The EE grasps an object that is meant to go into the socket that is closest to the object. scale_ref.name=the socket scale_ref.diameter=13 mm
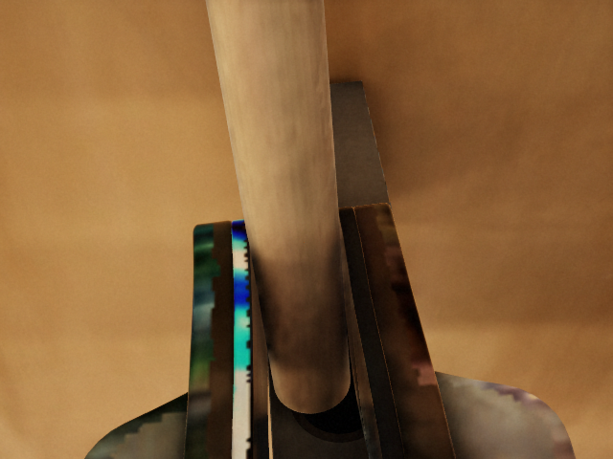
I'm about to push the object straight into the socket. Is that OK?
No. Tilt the object's tail end 9° closer to the camera, pivoting on its leading end. Shift the object 4 mm right and 2 mm closer to the camera. Then push it straight in.
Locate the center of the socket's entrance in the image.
[340, 393]
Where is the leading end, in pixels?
[312, 384]
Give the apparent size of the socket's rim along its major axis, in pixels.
86
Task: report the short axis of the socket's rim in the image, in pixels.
77
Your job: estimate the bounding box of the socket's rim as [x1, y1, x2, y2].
[297, 356, 382, 434]
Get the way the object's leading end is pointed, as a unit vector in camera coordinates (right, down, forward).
[0.08, 0.78, 0.62]
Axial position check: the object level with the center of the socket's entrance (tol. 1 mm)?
yes
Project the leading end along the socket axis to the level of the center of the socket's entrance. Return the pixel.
[312, 387]
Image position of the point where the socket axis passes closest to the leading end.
[339, 390]
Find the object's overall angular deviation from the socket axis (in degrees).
9
